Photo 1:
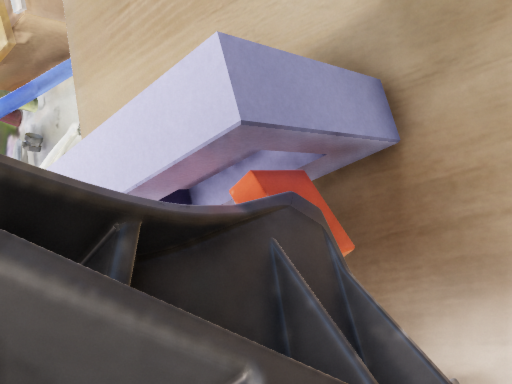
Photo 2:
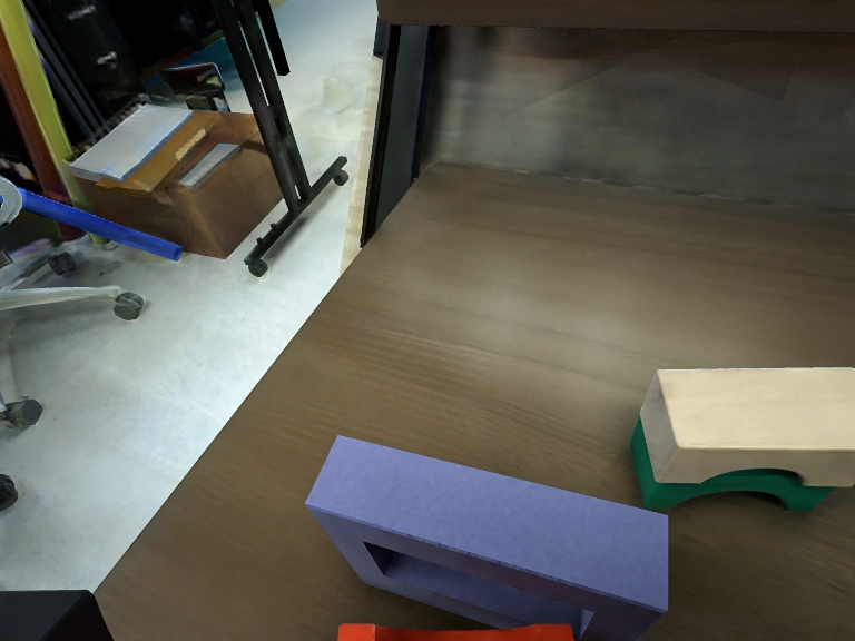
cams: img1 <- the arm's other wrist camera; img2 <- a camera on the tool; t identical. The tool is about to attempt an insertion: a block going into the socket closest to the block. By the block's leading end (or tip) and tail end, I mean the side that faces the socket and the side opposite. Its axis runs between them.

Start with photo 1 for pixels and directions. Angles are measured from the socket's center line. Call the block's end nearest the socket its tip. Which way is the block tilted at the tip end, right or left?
Left
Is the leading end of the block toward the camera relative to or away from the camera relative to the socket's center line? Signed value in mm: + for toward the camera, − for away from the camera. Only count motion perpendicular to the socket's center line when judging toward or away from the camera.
-0.2
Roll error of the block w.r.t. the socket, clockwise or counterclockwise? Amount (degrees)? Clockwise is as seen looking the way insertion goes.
6° clockwise
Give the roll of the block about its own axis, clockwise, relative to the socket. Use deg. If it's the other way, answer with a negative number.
6
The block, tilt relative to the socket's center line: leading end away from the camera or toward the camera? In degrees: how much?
8° away
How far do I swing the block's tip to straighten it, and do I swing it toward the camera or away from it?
8°, toward the camera
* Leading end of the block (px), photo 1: [215, 226]
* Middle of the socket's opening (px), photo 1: [217, 189]
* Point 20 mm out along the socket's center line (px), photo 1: [232, 250]
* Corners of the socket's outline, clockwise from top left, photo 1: [118, 222], [251, 149], [327, 154], [194, 216]
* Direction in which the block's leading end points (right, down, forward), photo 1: [-0.51, -0.81, 0.31]
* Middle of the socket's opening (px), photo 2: [473, 591]
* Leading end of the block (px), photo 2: [453, 628]
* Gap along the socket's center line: 11.2 mm
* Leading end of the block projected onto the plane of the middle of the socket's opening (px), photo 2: [464, 586]
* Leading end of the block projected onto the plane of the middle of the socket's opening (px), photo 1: [206, 192]
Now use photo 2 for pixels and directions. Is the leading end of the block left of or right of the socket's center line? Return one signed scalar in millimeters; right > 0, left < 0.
-2.9
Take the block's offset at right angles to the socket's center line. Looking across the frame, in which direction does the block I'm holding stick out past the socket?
To the left.
